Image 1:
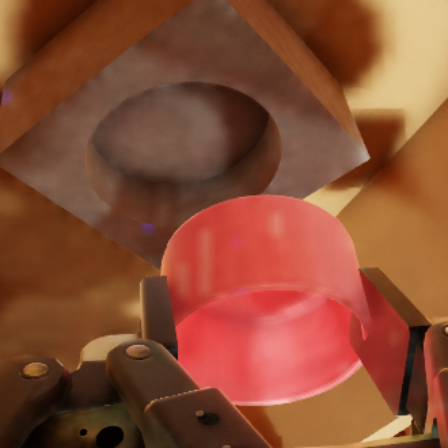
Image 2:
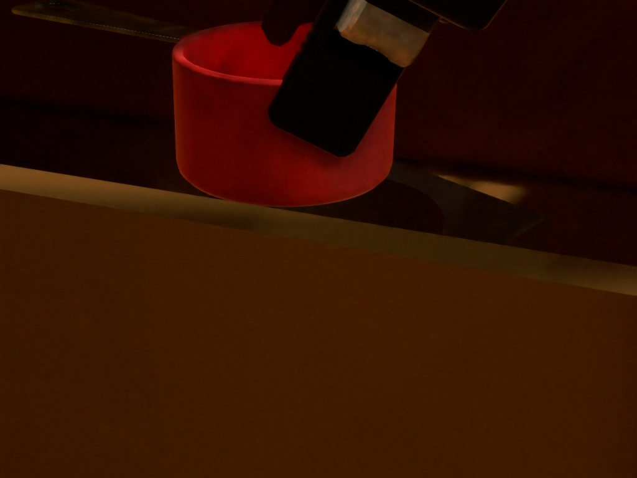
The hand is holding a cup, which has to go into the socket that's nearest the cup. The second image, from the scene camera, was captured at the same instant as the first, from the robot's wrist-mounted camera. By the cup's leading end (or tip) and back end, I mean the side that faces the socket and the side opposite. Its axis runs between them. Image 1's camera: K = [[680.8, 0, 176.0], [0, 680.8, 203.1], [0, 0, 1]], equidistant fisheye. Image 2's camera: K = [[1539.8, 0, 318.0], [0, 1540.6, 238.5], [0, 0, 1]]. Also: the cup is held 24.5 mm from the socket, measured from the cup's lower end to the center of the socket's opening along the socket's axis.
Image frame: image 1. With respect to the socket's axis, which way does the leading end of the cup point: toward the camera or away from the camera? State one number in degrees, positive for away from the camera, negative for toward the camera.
+4
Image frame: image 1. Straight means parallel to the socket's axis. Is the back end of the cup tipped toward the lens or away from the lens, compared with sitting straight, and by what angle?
Toward the lens, 4°
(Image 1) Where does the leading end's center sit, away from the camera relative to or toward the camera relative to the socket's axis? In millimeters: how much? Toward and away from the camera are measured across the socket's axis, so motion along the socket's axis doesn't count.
Away, 18 mm
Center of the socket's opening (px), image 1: [184, 161]
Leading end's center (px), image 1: [258, 259]
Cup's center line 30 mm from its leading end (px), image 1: [266, 349]
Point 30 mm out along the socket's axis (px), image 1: [195, 244]
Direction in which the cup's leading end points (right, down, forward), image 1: [0.01, -0.69, 0.72]
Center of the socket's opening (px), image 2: [339, 221]
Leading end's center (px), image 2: [284, 172]
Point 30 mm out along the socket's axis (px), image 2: [335, 117]
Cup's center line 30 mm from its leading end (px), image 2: [285, 53]
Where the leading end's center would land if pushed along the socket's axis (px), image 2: [288, 259]
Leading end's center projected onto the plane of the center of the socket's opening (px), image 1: [244, 194]
